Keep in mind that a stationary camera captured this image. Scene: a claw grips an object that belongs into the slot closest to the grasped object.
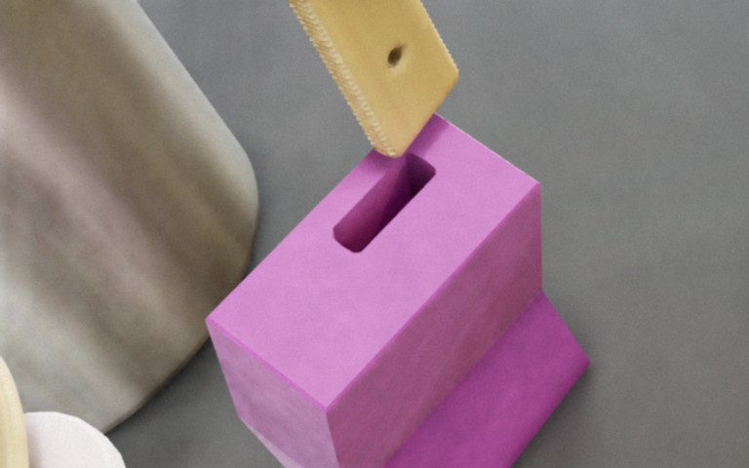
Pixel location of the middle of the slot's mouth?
(383, 202)

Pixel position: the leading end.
(421, 116)

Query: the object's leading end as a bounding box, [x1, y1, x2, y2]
[383, 73, 459, 160]

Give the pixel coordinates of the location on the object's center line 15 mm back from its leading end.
(395, 71)

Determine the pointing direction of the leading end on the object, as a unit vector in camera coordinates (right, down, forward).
[0.35, 0.53, 0.77]

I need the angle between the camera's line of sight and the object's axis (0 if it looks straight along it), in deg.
42.0

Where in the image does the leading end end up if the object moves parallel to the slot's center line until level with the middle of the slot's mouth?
(423, 131)

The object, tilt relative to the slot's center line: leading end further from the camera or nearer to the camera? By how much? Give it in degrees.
6.3° nearer

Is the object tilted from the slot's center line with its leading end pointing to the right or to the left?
Right

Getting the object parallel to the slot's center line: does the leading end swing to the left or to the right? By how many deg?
15.2° left

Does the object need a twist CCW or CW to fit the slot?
It needs a 5.3° twist CW.

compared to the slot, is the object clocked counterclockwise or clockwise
counterclockwise

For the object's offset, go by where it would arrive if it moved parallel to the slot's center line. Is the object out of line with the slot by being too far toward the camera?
No

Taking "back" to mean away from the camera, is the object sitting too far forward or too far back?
too far back
